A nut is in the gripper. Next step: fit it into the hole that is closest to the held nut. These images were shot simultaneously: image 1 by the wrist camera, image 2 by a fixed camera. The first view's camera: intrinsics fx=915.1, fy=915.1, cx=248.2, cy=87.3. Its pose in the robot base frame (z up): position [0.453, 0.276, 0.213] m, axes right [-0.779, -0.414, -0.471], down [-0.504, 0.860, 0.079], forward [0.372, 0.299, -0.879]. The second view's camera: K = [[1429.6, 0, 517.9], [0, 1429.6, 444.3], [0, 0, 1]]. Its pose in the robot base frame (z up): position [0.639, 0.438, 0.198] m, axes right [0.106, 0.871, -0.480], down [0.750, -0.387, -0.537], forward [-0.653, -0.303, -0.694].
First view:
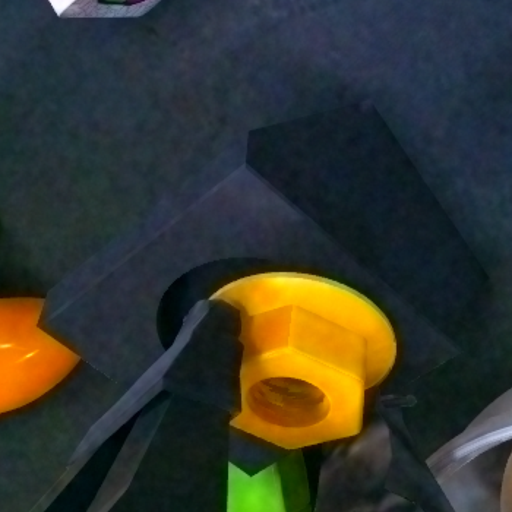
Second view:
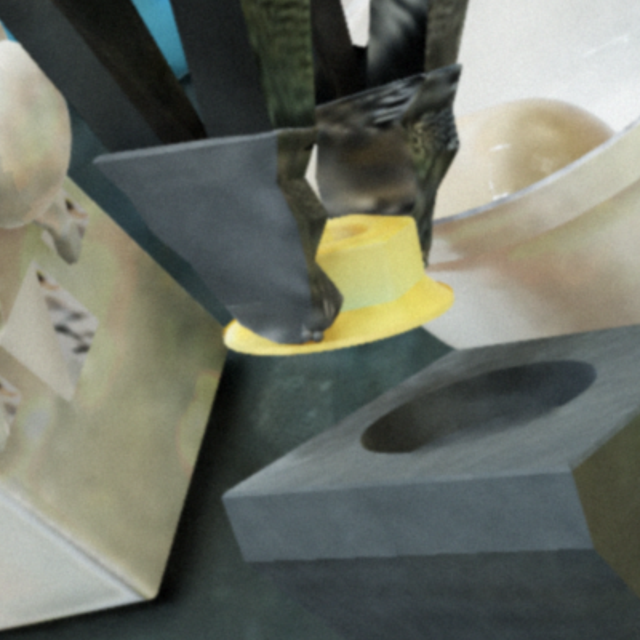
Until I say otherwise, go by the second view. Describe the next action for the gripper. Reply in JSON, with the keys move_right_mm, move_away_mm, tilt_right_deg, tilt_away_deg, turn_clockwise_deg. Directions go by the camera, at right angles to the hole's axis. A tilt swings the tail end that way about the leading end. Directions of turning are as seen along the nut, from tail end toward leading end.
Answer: {"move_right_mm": 15.6, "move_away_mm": -7.6, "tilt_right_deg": -7, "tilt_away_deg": 4, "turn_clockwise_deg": 0}
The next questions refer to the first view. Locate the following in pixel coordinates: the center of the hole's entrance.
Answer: [247, 327]
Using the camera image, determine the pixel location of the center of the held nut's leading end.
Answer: [295, 340]
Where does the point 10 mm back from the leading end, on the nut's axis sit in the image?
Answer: [289, 389]
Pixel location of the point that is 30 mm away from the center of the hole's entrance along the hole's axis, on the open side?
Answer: [238, 457]
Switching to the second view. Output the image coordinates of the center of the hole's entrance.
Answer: [478, 404]
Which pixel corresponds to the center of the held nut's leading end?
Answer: [340, 317]
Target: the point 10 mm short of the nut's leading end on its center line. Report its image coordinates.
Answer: [326, 252]
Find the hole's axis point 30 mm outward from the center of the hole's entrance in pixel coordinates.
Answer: [417, 207]
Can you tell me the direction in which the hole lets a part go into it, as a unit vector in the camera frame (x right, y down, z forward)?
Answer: [0.28, 0.92, 0.28]
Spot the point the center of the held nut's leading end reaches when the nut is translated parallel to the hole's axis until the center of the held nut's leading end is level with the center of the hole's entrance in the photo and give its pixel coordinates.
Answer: [375, 424]
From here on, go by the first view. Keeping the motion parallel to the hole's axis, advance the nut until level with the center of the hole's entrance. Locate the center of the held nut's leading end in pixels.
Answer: [295, 273]
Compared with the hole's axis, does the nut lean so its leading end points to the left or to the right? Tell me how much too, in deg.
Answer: 5 deg right
